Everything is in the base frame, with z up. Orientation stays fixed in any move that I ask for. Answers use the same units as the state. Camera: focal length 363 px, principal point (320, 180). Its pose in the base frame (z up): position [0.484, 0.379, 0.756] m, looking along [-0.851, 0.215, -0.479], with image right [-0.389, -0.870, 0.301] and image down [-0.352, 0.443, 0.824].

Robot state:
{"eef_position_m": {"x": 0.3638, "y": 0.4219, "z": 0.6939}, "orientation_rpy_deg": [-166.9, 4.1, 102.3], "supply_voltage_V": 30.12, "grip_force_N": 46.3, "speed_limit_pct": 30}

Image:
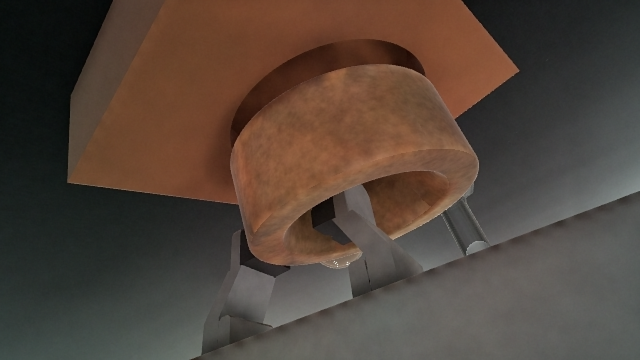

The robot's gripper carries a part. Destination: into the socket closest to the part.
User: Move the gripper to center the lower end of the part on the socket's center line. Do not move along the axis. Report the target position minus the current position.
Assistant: {"x": -0.0045, "y": -0.0006, "z": 0.0000}

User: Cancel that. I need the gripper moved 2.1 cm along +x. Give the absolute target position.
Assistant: {"x": 0.3848, "y": 0.4219, "z": 0.6939}
